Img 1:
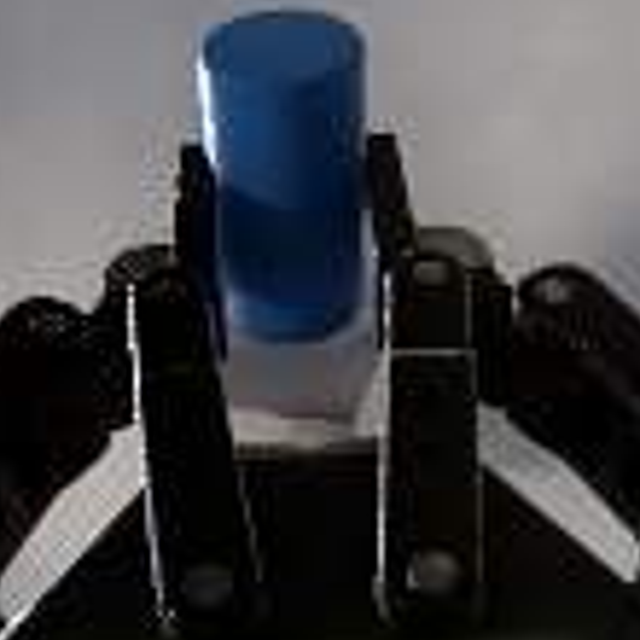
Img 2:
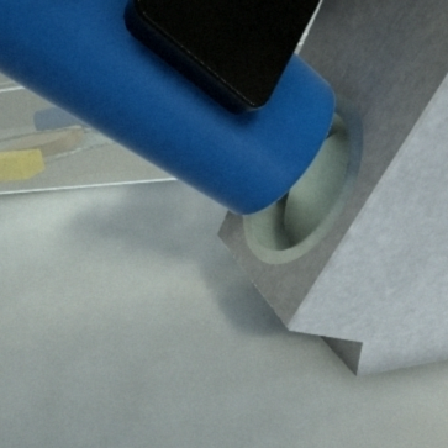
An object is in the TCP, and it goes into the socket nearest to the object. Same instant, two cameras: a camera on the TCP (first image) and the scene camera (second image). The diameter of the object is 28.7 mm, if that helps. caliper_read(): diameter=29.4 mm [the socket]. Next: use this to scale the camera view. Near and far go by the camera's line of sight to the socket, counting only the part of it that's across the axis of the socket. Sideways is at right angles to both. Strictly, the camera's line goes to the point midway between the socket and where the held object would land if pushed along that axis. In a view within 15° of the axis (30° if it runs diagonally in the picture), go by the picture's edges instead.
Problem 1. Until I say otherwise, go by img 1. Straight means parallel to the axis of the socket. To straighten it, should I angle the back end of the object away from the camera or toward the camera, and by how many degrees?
Away from the camera, 13 degrees

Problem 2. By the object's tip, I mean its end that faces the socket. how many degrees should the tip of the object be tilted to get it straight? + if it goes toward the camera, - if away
+13°

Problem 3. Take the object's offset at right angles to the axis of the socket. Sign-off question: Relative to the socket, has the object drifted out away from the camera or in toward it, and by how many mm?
In toward the camera, 4 mm

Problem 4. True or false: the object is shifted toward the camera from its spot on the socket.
True

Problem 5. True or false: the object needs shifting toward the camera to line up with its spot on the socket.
False
